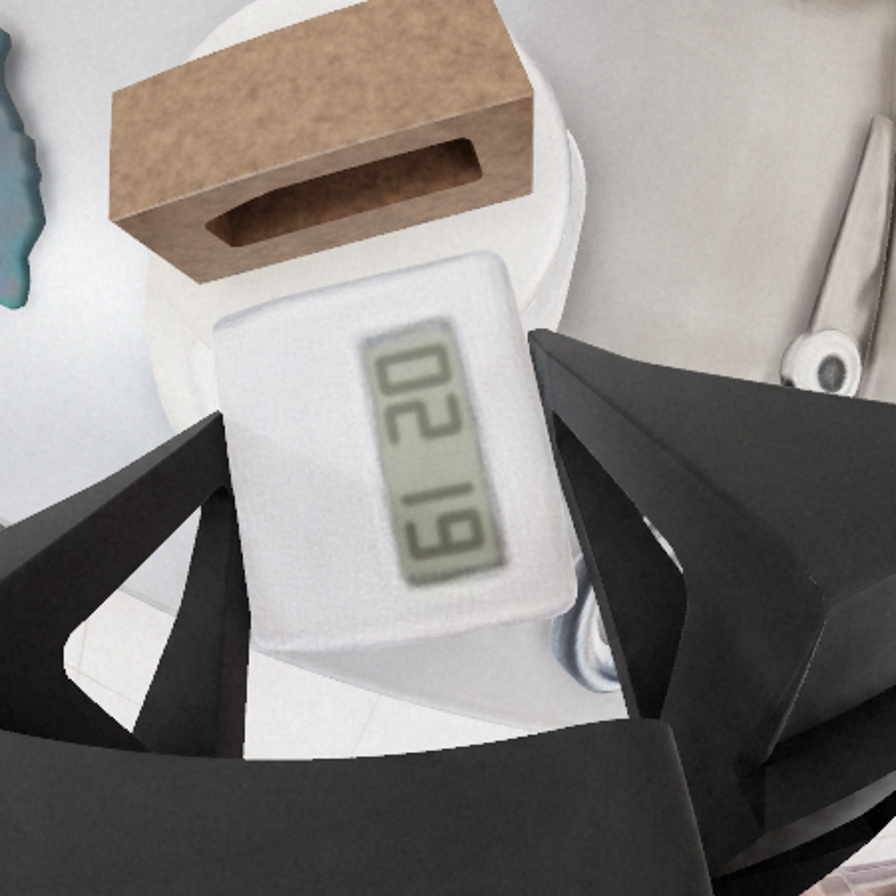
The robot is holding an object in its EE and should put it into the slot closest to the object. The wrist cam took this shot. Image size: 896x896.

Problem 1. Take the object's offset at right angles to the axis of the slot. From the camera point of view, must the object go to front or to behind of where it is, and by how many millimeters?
To behind, 1.5 mm
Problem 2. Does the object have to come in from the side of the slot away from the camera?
No
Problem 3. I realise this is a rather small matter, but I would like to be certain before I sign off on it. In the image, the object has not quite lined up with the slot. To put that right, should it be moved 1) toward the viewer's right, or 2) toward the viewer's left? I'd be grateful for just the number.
1
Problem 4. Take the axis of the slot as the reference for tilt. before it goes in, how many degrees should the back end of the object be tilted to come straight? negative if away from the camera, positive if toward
+3.5°
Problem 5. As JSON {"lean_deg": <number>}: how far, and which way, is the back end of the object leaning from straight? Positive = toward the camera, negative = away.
{"lean_deg": -3.5}
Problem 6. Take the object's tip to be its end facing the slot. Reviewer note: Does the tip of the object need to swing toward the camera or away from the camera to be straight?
The tip needs to swing 3.5° away from the camera.
